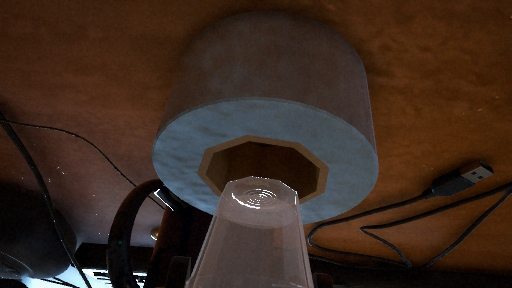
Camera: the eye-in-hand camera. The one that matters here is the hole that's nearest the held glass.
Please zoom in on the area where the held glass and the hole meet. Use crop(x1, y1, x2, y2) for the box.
crop(170, 68, 390, 288)
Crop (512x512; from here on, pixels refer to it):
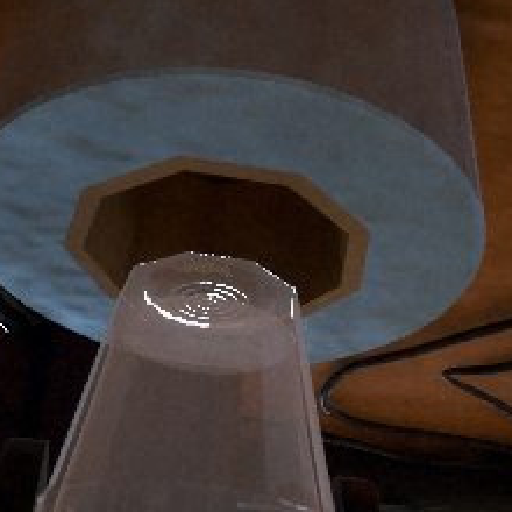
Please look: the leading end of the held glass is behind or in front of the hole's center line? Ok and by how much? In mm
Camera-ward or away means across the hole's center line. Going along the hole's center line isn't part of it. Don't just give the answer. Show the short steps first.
Leading end at (209, 296), hole at (215, 254)
Gap along the axis ≈ 1.8 mm
Pushed straight in, it lands at (209, 288)
Its miss has a component of 34.1 px away from the viewer
Scale that way ≈ 2.88 px/mm
Offset = 34.1 / 2.88 = 11.8 mm
Final answer: Behind, 11.8 mm
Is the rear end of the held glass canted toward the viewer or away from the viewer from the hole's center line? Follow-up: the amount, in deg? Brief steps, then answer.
Leading end at (209, 296)
30 mm back along its center line: (194, 456)
If it were straight, that would be at (193, 453)
The difference has a component of 2.3 px away from the viewer
At about 2.16 px/mm, that's 2.3 / 2.16 = 1.1 mm
Its rear end leans asin(1.1 / 30) = 2° that way, so its leading end points toward the viewer
Final answer: Away, 2°
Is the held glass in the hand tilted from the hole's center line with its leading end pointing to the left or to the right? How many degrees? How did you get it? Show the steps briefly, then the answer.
Leading end at (209, 296)
30 mm back along its center line: (194, 456)
If it were straight, that would be at (193, 453)
The difference has a component of 1.1 px to the right
At about 6.01 px/mm, that's 1.1 / 6.01 = 0.2 mm
Its rear end leans asin(0.2 / 30) = 0° that way
Final answer: 0°
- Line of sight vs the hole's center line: 57°
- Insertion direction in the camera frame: [0.09, -0.79, 0.61]
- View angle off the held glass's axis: 62°
